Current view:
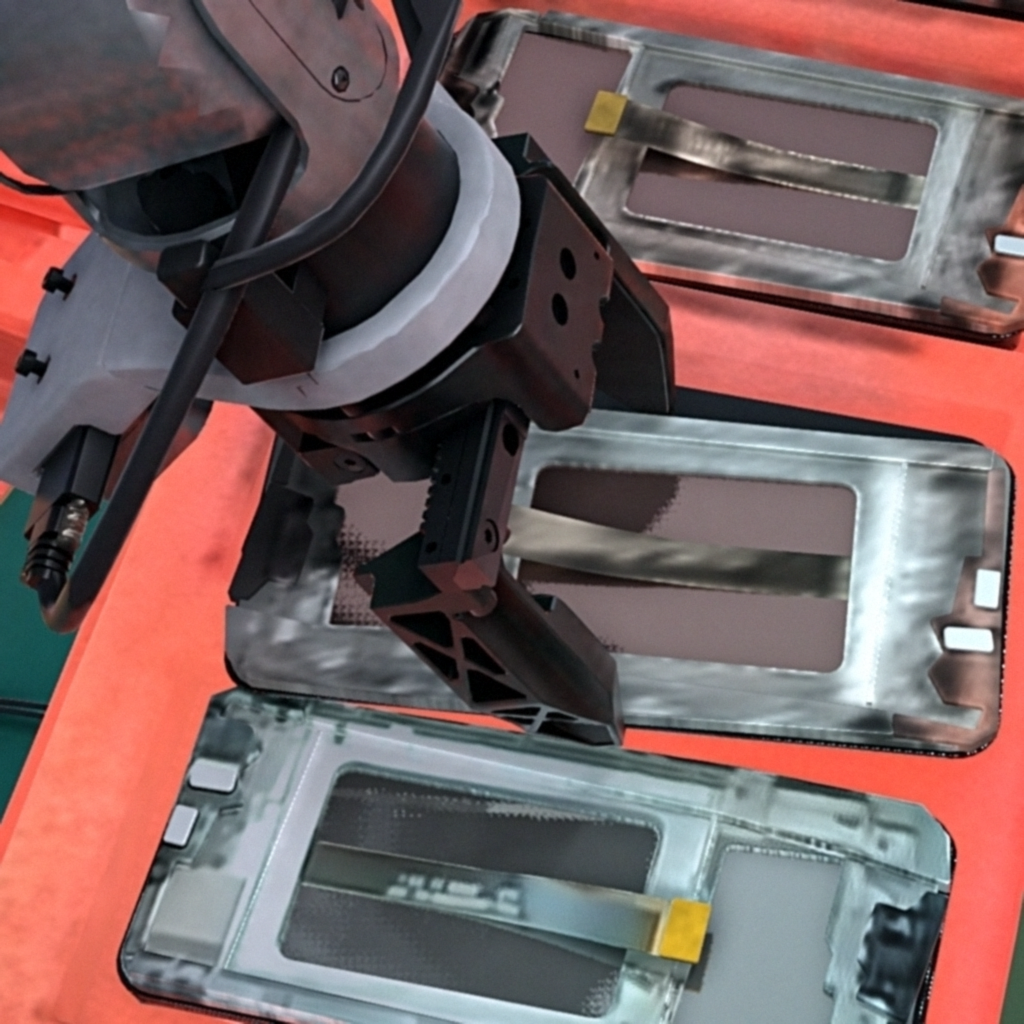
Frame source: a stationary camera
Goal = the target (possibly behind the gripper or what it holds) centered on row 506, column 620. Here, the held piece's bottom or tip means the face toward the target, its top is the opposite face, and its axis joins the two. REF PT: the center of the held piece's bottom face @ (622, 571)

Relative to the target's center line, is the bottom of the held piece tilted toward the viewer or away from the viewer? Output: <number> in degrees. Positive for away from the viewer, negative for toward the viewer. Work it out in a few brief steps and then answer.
If it were straight, the held piece would be seen about 35° from end-on
It's seen about 31° from end-on
Its top leans 35 - 31 = 4° toward the viewer, so its bottom points away from the viewer
Final answer: 4
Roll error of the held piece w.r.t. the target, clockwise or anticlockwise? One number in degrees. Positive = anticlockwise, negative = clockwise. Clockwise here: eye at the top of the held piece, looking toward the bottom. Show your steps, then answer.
Across its bottom, its midline runs from (252, 537) to (1009, 605)
Matched to the target, that would run from (262, 504) to (1004, 641)
So it's rolled about 6° anticlockwise
Final answer: 6
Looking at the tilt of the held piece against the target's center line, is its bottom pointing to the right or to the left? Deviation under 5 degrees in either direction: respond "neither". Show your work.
Bottom at (622, 571)
10 mm back along its center line: (619, 545)
If it were straight, that would be at (621, 542)
The difference has a component of 1.7 px to the left
At about 4.91 px/mm, that's 1.7 / 4.91 = 0.3 mm
Its top leans asin(0.3 / 10) = 2° that way, so its bottom points to the right
Final answer: neither
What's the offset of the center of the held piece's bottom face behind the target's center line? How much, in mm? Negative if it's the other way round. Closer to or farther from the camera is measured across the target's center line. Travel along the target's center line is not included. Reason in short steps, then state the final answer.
Bottom at (622, 571), target at (620, 506)
Gap along the axis ≈ 23.5 mm
Pushed straight on, it lands at (625, 634)
Its miss has a component of 127.3 px toward the viewer
Scale that way ≈ 3.77 px/mm
Offset = 127.3 / 3.77 = 33.8 mm
Final answer: -33.8
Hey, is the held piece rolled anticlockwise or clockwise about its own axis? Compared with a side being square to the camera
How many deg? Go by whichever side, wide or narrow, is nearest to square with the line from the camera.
13 degrees clockwise
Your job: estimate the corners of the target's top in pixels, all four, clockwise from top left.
(330, 321), (1006, 441), (947, 715), (228, 573)
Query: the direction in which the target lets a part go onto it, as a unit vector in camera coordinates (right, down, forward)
[0.06, 0.59, 0.80]
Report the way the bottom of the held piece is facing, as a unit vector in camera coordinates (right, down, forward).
[0.09, 0.53, 0.84]
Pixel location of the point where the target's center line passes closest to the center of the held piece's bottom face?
(617, 441)
